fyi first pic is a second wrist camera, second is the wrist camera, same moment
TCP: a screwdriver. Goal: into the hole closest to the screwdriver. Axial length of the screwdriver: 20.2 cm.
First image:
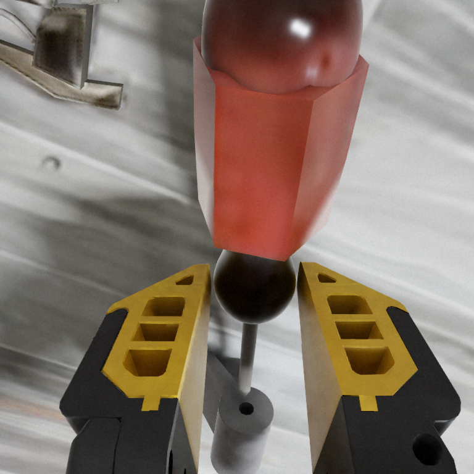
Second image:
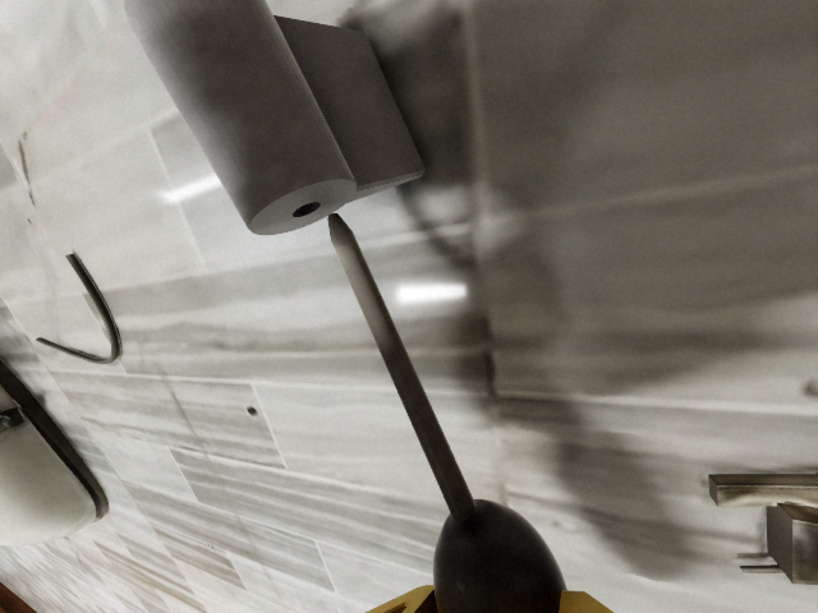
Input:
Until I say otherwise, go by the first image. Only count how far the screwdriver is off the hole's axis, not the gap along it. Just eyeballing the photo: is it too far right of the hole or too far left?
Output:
It's too far left.
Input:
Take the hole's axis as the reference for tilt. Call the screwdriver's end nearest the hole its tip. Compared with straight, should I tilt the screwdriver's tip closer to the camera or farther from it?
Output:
Closer to the camera.
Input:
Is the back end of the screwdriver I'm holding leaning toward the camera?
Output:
Yes.
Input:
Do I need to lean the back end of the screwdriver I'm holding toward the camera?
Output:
No.
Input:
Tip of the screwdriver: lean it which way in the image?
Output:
Left
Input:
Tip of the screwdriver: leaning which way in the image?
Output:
Right
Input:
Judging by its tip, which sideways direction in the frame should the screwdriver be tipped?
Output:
Left
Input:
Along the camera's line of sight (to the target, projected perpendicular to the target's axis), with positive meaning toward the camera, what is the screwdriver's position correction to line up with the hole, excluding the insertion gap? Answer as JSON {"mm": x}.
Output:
{"mm": 6.2}
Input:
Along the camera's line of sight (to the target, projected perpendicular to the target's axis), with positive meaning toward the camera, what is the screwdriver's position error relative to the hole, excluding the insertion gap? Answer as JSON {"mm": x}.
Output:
{"mm": -6.2}
